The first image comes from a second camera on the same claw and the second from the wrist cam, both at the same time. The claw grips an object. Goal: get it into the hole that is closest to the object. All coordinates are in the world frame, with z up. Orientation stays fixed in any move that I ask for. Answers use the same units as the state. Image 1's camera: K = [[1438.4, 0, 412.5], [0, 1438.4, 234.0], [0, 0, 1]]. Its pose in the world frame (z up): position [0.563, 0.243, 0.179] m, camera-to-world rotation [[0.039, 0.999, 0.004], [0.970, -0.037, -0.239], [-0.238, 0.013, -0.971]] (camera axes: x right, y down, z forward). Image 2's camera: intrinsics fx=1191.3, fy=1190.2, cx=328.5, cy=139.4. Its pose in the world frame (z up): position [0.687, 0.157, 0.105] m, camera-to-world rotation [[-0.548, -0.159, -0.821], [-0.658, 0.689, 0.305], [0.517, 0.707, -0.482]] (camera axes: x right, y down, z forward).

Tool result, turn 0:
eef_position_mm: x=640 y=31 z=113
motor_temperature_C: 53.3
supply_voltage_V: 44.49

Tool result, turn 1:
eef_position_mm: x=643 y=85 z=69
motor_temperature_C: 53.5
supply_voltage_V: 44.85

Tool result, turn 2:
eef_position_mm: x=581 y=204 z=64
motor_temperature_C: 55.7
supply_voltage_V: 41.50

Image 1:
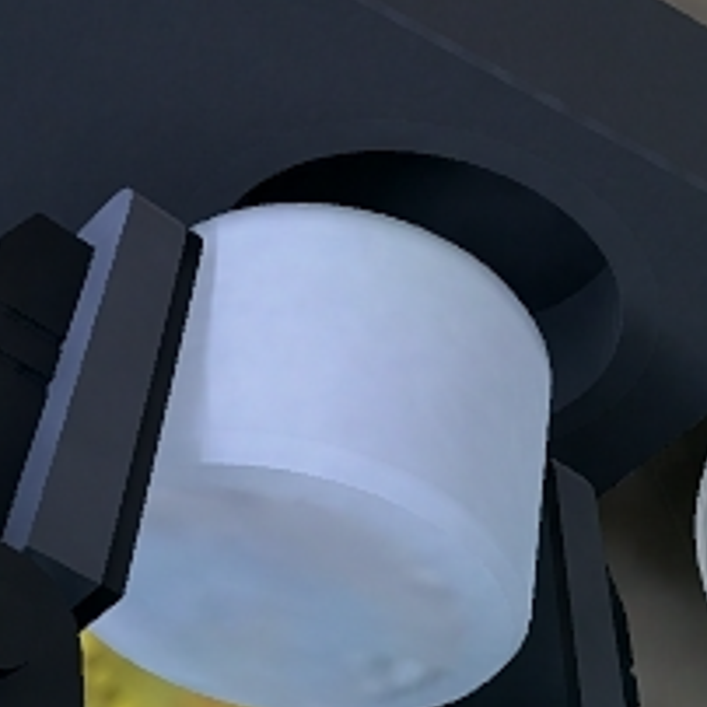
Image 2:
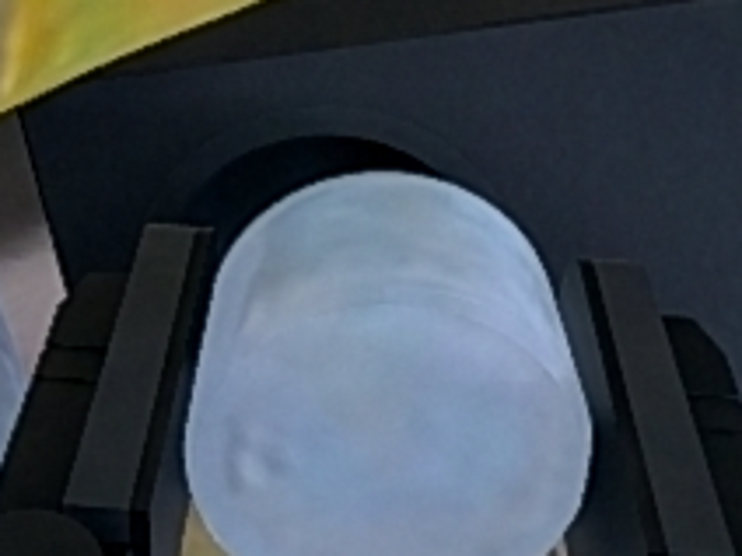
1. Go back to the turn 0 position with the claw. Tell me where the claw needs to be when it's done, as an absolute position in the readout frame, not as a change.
x=640 y=31 z=113
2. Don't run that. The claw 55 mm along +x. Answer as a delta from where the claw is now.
x=55 y=0 z=0
